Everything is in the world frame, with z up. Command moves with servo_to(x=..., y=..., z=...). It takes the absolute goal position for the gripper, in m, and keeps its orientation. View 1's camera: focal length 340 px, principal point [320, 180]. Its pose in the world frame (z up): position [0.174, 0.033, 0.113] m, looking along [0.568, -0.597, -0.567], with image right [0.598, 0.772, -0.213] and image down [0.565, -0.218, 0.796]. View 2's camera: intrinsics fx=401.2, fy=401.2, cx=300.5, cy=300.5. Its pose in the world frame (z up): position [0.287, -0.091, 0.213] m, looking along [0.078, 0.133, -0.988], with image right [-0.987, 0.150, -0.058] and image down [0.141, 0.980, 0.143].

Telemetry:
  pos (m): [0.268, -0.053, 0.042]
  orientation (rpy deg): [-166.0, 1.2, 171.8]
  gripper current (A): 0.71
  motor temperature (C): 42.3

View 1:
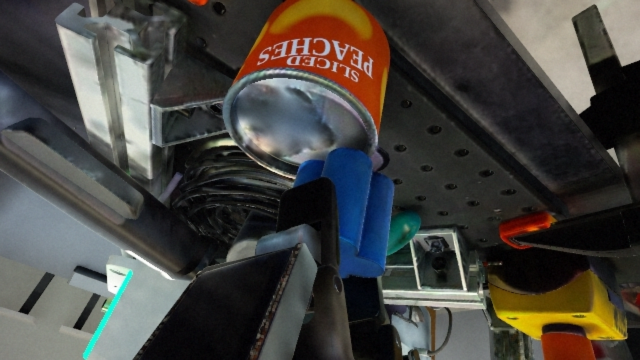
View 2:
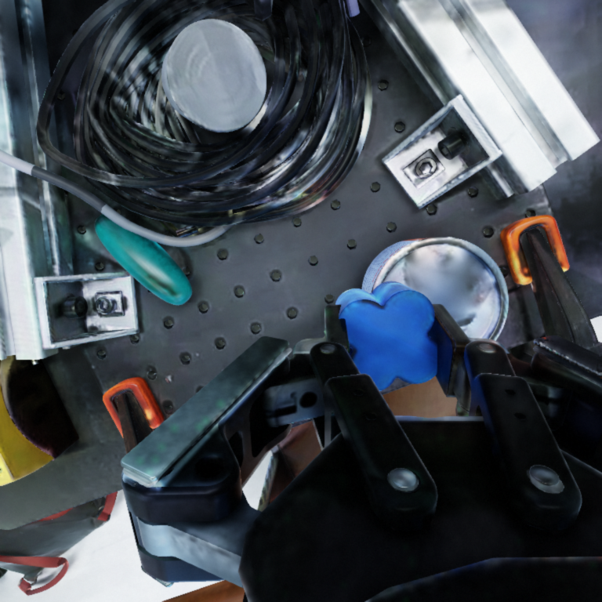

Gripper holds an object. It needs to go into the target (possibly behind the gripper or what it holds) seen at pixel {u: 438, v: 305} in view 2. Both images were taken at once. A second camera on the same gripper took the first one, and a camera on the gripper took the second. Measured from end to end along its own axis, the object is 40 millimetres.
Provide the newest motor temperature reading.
42.3 C

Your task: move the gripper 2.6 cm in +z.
servo_to(x=0.268, y=-0.053, z=0.068)

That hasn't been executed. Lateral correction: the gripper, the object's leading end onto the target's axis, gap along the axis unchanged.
servo_to(x=0.238, y=-0.057, z=0.042)
